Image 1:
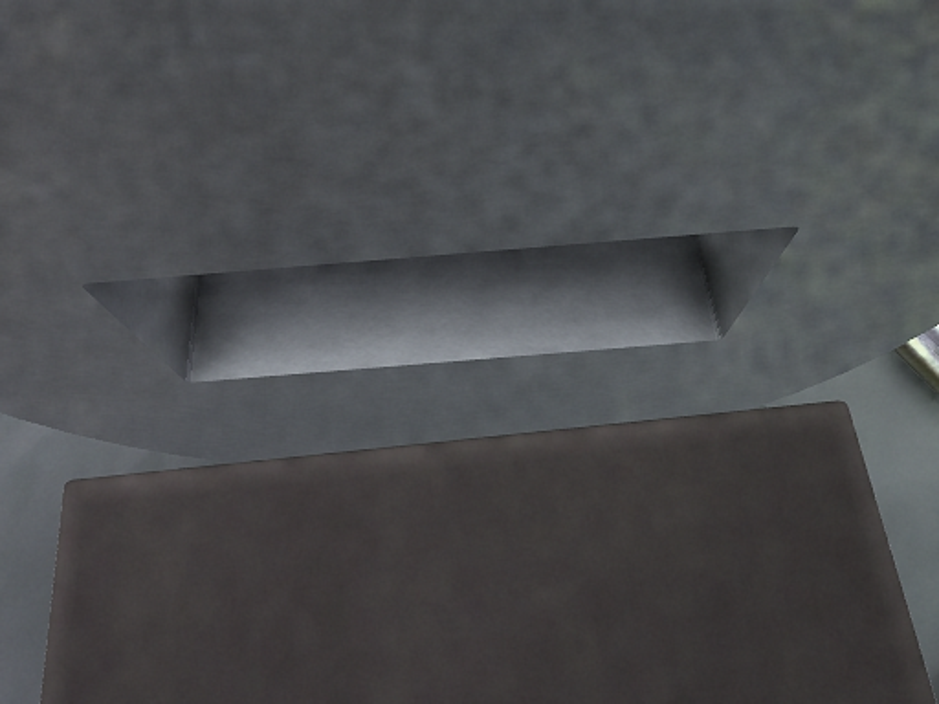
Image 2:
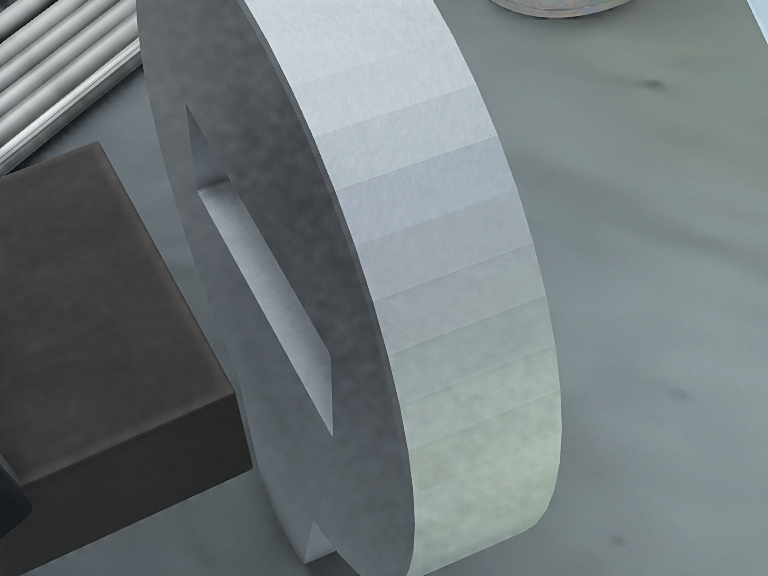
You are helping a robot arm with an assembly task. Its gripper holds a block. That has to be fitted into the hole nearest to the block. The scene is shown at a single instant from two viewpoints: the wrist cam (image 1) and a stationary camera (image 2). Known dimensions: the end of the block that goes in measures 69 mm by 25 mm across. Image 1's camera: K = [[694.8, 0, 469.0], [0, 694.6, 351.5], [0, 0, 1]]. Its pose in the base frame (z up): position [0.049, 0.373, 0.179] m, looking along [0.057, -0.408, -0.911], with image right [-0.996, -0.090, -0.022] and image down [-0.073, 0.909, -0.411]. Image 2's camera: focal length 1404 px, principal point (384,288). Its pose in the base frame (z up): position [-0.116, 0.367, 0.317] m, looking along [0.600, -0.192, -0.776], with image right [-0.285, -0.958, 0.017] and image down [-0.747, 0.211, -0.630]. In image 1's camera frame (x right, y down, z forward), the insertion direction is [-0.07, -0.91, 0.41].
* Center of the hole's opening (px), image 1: (448,316)
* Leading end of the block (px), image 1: (461,465)
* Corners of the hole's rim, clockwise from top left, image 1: (78,284), (801,225), (722,339), (186,382)
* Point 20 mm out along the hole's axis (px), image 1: (460,491)
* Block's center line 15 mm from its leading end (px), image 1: (475,620)
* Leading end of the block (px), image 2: (173,297)
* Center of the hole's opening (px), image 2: (256,264)
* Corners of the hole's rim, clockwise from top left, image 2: (185,102), (330,355), (333,438), (197,191)
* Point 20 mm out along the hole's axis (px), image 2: (158,299)
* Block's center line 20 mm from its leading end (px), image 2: (73,339)
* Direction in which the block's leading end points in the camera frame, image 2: [0.89, -0.39, 0.25]
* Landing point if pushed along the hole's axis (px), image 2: (257,268)
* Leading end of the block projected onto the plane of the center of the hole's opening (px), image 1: (451,319)

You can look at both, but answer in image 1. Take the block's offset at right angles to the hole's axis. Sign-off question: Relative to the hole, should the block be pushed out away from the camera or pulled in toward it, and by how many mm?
In toward the camera, 0.8 mm

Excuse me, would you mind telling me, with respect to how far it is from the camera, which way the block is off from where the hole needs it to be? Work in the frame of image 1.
Too far from the camera

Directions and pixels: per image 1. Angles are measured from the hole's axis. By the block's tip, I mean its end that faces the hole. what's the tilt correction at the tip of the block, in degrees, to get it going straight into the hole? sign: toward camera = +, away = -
-3.8°

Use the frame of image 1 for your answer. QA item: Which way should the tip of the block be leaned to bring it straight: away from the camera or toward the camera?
The tip should be leaned 3.8° away from the camera.

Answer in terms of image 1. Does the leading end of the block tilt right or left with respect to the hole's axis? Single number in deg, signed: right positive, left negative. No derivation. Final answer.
-1.2

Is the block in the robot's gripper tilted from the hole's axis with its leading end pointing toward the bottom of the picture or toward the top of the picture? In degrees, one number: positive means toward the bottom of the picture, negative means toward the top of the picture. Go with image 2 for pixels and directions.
-3.3

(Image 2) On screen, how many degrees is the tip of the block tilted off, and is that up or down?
3.3°, up
